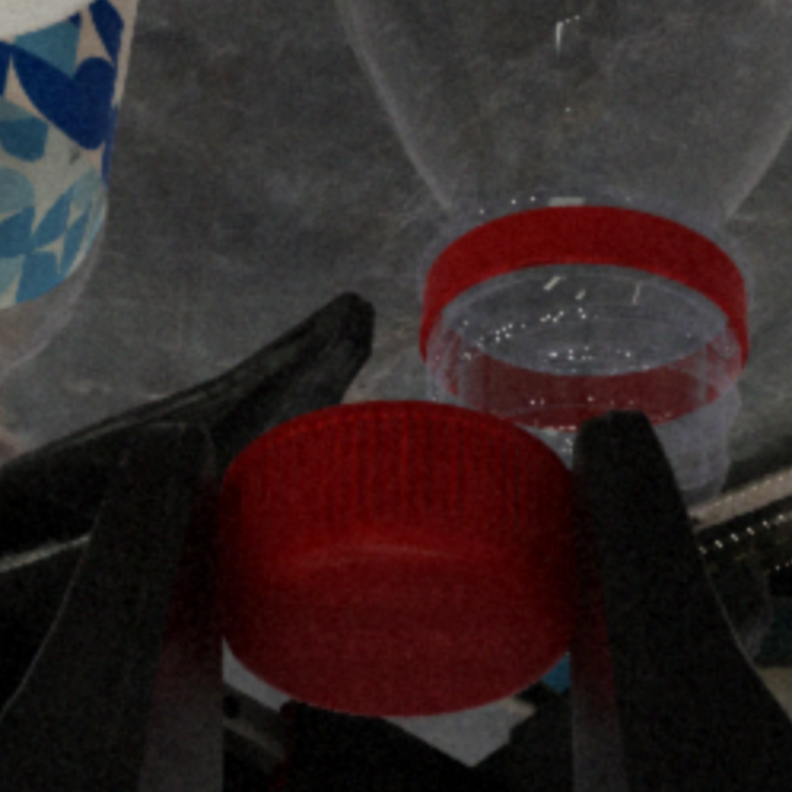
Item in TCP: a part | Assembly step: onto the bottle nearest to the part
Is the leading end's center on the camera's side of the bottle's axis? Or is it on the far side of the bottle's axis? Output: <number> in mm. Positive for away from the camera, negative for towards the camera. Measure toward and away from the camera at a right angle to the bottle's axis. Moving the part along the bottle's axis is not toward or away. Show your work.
Leading end at [399, 505], bottle at [579, 473]
Gap along the axis ≈ 5.6 mm
Pushed straight on, it lands at [404, 444]
Its miss has a component of 19.9 px towards the camera
Scale that way ≈ 5.89 px/mm
Offset = 19.9 / 5.89 = 3.4 mm
Answer: -3.4

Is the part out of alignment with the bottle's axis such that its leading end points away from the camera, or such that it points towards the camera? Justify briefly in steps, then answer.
If it were straight, the part would be seen about 63° from end-on
It's seen about 56° from end-on
Its rear end leans 63 - 56 = 7° towards the camera, so its leading end points away from the camera
Answer: Away

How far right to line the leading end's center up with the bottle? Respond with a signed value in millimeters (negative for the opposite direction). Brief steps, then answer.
Leading end at [399, 505], bottle at [579, 473]
Gap along the axis ≈ 5.6 mm
Pushed straight on, it lands at [404, 444]
Its miss has a component of 176.6 px left
Scale that way ≈ 12.18 px/mm
Offset = 176.6 / 12.18 = 14.5 mm
Answer: 14.5
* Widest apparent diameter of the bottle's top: 289 px
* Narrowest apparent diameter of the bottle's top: 138 px
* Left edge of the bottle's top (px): [432, 465]
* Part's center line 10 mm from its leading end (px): [398, 612]
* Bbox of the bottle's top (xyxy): [436, 400, 724, 538]
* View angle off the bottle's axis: 61 deg
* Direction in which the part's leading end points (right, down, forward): [-0.01, -0.81, 0.58]
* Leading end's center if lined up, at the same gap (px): [578, 533]
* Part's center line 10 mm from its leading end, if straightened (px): [391, 619]
